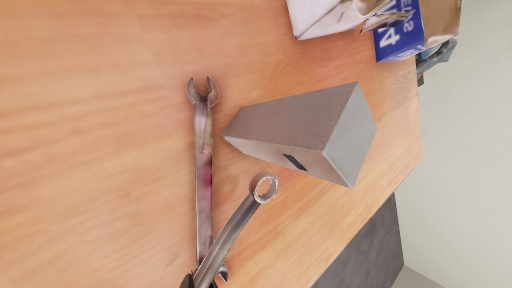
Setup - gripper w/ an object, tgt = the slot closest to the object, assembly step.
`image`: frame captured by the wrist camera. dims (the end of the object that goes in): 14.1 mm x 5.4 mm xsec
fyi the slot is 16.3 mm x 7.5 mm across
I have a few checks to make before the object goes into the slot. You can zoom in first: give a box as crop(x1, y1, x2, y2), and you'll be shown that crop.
crop(130, 90, 320, 280)
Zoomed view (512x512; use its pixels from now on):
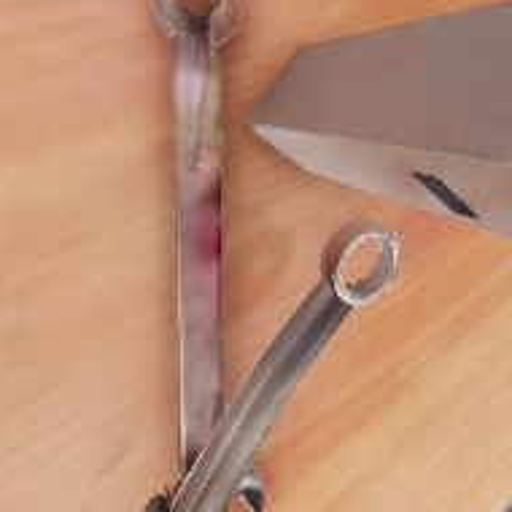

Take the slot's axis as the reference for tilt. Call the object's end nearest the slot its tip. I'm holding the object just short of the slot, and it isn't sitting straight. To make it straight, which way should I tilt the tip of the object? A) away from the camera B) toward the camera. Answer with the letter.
A

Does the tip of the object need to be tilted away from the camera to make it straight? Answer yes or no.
yes

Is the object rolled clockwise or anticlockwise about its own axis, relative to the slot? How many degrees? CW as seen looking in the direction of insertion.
Clockwise, 2°

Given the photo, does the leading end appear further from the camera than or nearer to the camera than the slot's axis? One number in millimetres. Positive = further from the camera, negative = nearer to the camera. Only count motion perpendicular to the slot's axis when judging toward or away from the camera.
-6.9
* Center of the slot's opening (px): (446, 196)
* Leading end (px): (383, 224)
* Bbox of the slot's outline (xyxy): [407, 170, 483, 221]
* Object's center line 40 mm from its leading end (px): (255, 447)
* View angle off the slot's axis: 75°
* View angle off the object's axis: 89°
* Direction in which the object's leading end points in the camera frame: [0.52, -0.84, 0.13]
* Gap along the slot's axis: 11.5 mm
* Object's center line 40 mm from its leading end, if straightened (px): (248, 461)
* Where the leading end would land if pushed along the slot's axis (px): (416, 168)
